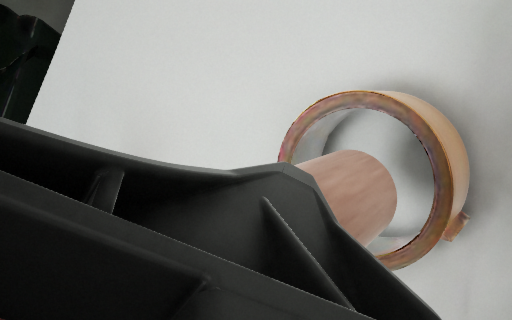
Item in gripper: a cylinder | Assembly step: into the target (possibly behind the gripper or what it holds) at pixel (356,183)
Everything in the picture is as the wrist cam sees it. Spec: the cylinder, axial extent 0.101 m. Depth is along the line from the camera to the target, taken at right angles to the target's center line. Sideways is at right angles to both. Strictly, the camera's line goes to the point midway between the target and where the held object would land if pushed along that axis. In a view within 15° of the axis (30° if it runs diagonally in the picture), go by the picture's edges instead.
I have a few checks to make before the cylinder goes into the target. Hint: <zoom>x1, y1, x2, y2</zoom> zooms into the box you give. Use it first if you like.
<zoom>242, 50, 512, 320</zoom>
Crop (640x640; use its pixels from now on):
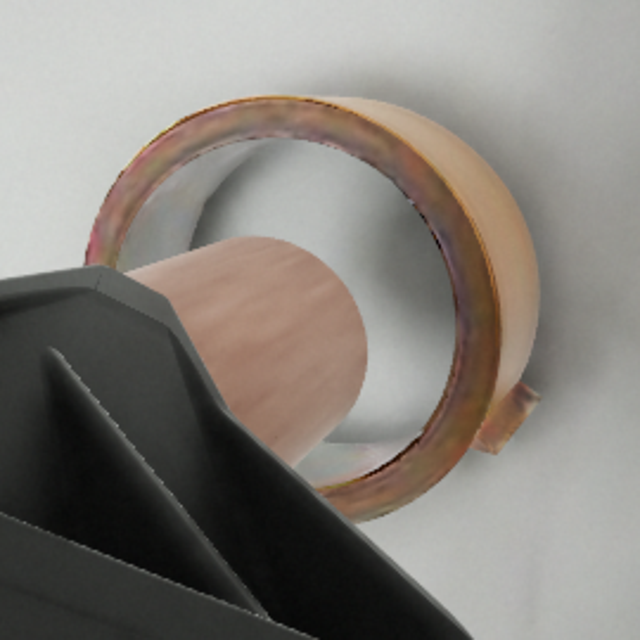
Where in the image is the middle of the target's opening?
(271, 317)
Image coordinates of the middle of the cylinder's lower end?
(258, 343)
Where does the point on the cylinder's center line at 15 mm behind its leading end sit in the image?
(229, 360)
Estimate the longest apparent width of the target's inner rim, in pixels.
363
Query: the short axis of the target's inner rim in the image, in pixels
333
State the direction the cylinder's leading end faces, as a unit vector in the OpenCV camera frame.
[0.53, -0.14, 0.84]
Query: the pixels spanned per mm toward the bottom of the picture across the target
4.7
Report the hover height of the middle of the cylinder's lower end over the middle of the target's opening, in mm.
21.0
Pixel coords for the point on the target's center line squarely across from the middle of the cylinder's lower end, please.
(233, 335)
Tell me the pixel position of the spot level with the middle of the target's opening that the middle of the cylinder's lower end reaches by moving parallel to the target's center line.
(294, 324)
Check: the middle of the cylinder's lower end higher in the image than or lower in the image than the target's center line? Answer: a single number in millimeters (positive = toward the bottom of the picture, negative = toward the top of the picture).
3.6
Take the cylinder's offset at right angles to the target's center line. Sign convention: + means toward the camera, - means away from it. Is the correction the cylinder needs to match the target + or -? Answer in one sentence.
The correction is -.
